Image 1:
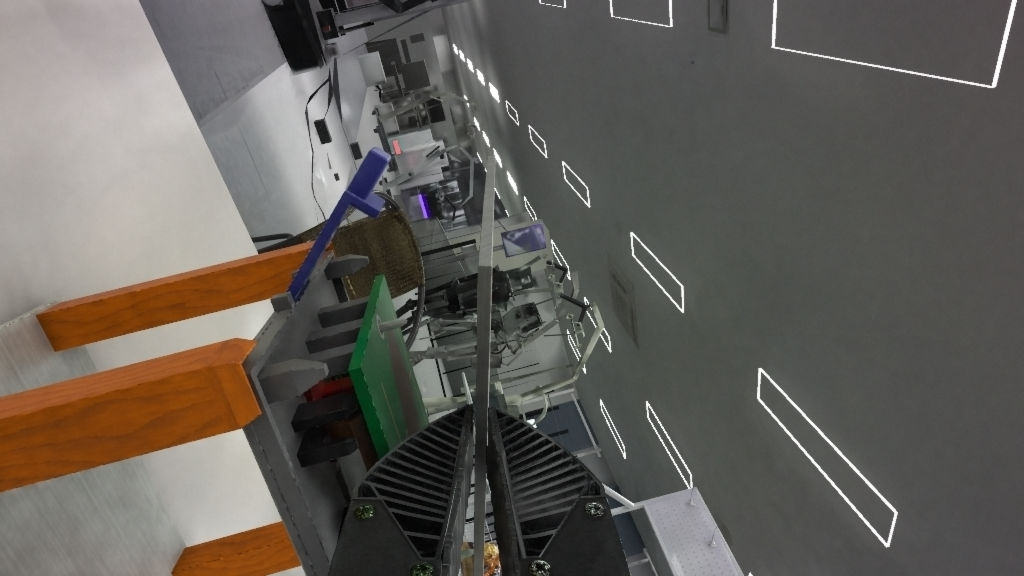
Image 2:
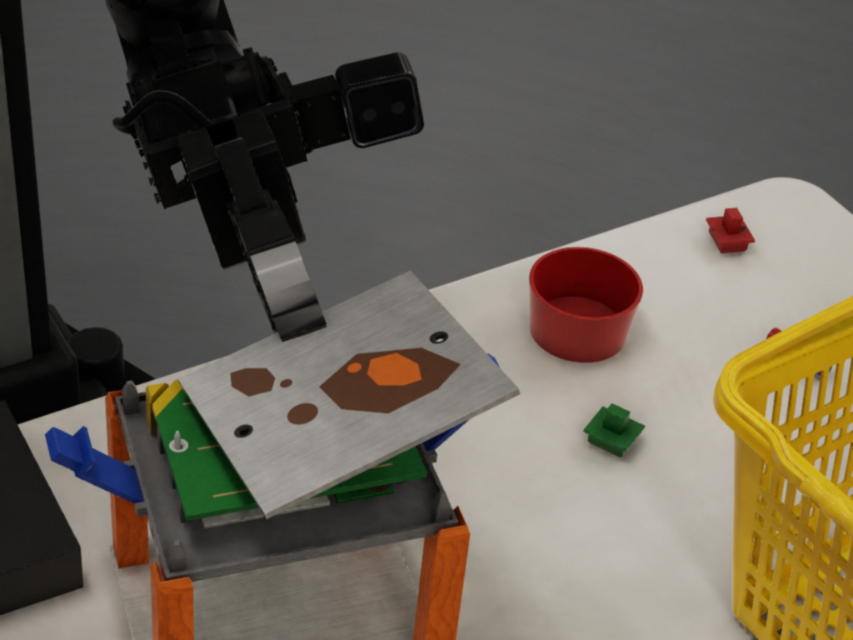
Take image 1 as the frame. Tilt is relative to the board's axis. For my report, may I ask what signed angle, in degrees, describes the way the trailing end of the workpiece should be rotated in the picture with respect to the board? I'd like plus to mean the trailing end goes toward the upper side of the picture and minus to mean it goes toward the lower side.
+16°

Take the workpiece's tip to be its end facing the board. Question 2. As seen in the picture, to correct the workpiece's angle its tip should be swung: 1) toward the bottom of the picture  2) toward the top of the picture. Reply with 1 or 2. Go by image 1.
1

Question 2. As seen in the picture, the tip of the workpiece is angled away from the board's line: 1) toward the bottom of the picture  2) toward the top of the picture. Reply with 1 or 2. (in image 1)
2

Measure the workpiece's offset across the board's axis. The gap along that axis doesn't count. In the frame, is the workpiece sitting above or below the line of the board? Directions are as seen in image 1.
Above

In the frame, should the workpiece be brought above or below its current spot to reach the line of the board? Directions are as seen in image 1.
Below
